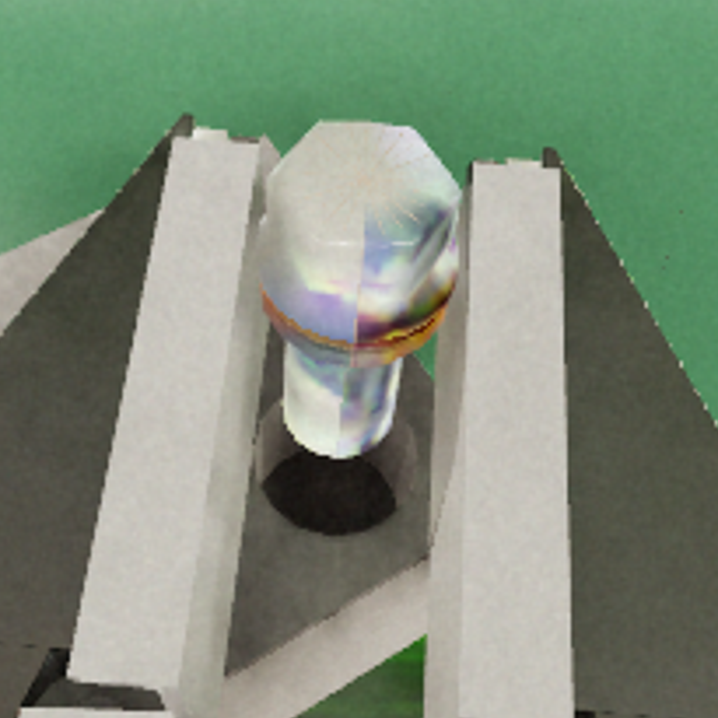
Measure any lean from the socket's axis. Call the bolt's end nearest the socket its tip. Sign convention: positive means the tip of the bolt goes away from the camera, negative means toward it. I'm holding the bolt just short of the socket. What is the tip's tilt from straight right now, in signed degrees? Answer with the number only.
-9
